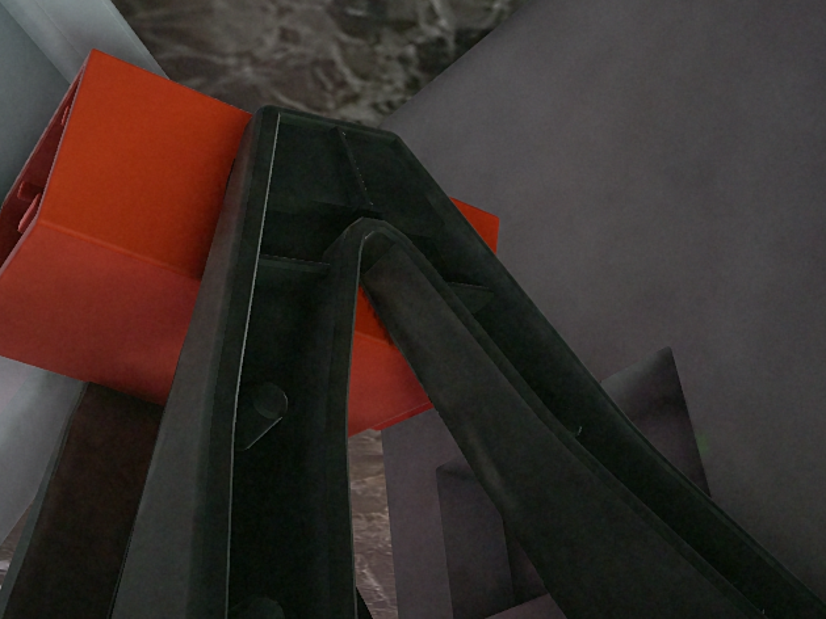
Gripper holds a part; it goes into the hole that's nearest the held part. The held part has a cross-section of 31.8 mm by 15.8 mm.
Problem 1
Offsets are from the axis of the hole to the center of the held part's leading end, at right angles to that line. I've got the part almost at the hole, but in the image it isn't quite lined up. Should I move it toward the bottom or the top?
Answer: bottom

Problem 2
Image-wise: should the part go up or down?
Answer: Down

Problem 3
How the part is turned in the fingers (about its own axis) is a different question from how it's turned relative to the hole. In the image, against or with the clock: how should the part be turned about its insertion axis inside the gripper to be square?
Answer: against the clock

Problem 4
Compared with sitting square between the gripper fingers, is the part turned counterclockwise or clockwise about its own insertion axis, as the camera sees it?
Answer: Clockwise

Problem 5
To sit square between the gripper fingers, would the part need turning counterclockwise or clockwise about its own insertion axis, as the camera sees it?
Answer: Counterclockwise

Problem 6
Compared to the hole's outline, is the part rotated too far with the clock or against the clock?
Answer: with

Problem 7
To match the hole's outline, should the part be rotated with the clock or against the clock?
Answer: against

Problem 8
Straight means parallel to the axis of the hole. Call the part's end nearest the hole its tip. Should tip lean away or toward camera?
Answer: away

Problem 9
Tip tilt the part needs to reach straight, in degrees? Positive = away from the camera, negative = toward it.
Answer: +13°

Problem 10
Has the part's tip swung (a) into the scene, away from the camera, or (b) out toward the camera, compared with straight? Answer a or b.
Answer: b
